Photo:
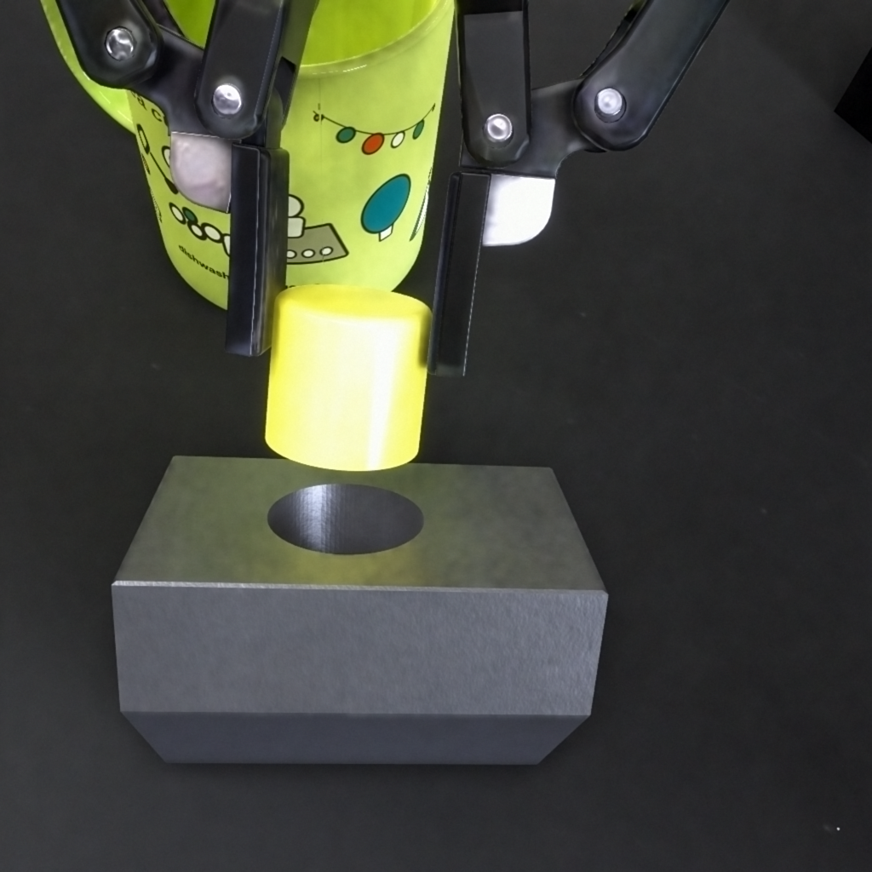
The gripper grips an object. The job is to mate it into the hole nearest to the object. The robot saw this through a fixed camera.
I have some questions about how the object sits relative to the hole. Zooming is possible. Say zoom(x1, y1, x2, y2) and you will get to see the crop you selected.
zoom(170, 180, 550, 560)
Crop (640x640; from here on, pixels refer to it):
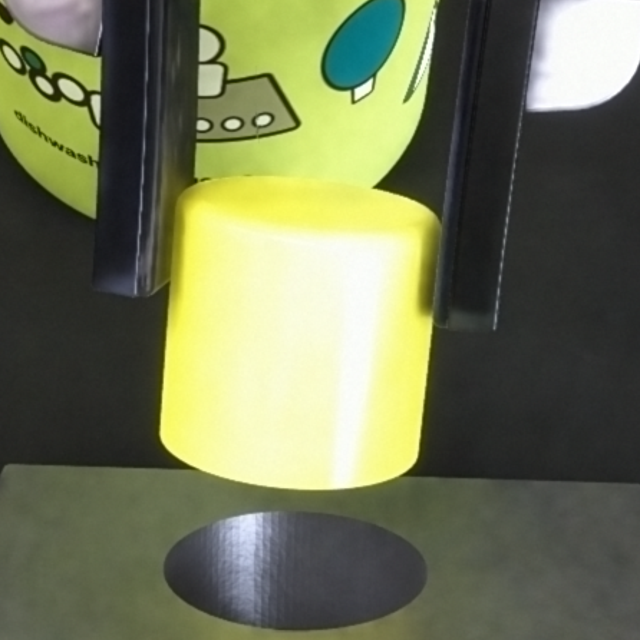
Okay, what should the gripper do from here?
Swing the object's rear end 3° left and 2° to the near side, pivoting on its leading end. Move the object 1.3 mm right and 1.3 mm to the near side. Then slide it straight in.
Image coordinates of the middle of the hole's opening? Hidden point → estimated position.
x=296, y=566
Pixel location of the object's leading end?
x=290, y=441
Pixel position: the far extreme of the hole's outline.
x=298, y=511
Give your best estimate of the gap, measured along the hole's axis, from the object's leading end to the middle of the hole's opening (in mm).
16.1
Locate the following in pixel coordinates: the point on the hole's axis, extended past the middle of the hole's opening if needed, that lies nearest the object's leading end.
x=300, y=446
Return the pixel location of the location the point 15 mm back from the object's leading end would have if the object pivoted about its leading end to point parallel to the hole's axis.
x=293, y=322
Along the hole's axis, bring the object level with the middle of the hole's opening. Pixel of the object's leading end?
x=286, y=561
